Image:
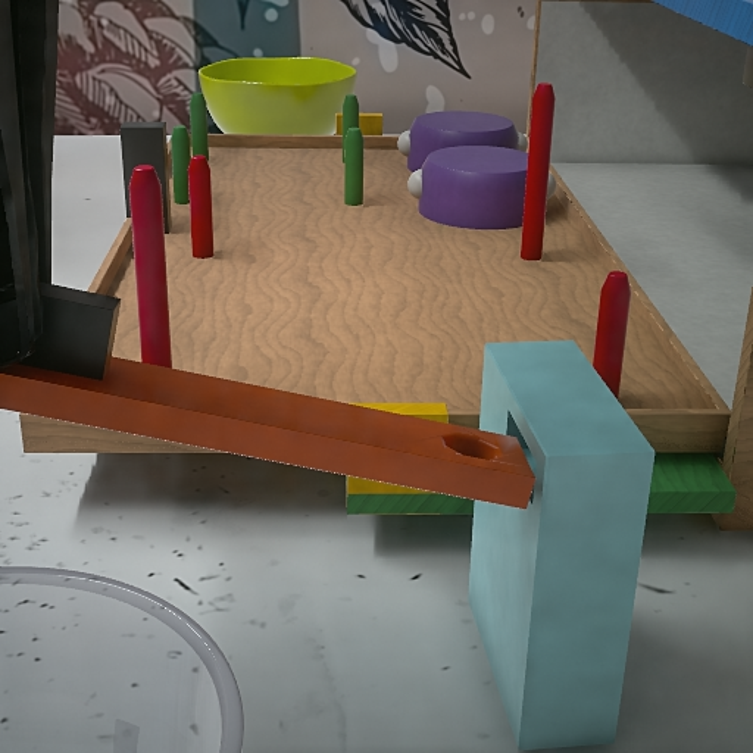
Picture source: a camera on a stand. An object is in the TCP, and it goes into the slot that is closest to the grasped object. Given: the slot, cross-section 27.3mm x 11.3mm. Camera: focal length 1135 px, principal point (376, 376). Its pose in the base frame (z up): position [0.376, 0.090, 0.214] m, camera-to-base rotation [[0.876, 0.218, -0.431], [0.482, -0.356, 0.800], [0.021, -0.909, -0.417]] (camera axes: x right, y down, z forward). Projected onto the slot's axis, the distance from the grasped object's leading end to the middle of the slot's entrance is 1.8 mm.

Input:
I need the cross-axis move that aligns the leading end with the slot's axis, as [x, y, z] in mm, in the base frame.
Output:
[-5.3, 7.3, -0.6]
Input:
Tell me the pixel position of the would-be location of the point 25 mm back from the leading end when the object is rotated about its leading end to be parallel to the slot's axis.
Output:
(414, 477)
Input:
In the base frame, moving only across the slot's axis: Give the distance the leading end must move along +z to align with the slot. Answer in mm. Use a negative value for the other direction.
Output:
-0.6
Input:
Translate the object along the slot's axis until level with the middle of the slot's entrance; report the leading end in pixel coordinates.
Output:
(529, 471)
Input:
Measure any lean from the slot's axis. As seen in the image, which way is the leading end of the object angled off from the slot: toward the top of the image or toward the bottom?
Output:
bottom
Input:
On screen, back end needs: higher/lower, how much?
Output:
Lower, 13°
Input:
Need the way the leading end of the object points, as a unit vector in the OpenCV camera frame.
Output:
[0.97, 0.20, 0.13]
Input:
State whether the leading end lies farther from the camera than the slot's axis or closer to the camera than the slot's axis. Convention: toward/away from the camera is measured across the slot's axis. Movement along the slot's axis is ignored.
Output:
Closer
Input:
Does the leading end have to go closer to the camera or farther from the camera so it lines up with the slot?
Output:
Farther
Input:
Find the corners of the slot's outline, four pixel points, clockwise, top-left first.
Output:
(508, 408), (536, 462), (532, 505), (505, 449)
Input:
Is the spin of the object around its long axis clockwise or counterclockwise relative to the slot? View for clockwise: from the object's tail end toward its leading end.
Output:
Counterclockwise
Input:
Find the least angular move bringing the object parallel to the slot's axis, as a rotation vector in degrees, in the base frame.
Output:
[7, -10, 5]
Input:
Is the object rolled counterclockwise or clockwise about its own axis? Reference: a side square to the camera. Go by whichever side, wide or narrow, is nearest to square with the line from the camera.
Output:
Clockwise
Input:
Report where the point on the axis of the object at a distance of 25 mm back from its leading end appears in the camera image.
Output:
(416, 451)
